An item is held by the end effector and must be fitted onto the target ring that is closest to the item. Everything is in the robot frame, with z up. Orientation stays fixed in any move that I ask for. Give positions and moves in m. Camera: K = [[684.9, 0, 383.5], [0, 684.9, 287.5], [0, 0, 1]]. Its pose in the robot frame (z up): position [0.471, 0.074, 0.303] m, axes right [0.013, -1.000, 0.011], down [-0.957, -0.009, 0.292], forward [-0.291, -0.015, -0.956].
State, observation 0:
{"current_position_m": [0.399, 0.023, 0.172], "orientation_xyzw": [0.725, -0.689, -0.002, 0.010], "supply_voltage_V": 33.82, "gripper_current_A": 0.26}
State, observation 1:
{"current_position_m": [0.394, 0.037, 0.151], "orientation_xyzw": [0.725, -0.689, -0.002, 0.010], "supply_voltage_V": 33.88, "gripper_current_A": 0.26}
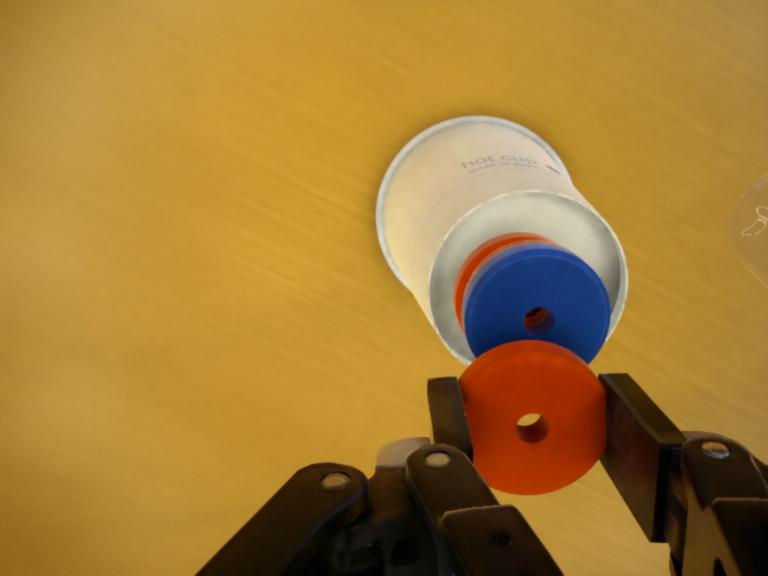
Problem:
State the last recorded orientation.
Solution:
[0.725, -0.689, -0.002, 0.010]

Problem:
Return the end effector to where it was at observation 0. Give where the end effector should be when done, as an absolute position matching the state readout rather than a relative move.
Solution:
[0.399, 0.023, 0.172]
